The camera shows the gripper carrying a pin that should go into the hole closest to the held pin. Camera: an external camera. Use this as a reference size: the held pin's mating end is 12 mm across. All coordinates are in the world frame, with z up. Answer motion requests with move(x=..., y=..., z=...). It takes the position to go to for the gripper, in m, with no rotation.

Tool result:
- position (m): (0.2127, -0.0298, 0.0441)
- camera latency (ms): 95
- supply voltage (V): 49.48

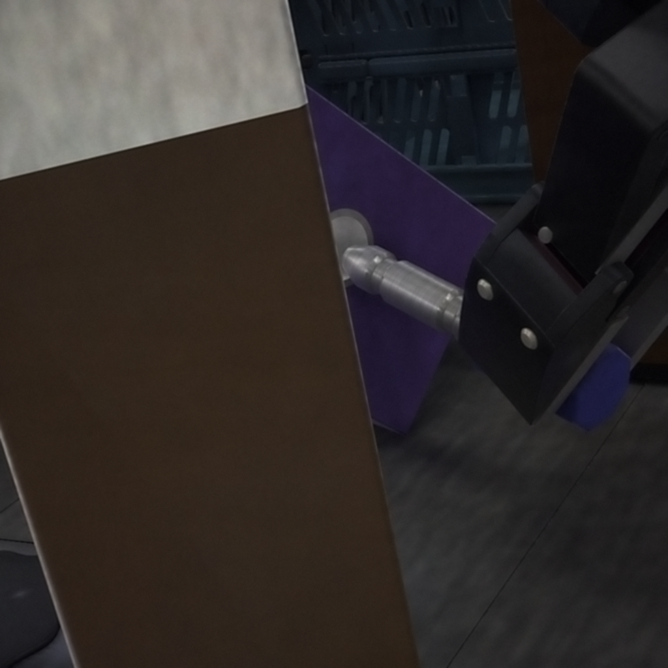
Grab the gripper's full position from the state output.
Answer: (0.2127, -0.0298, 0.0441)
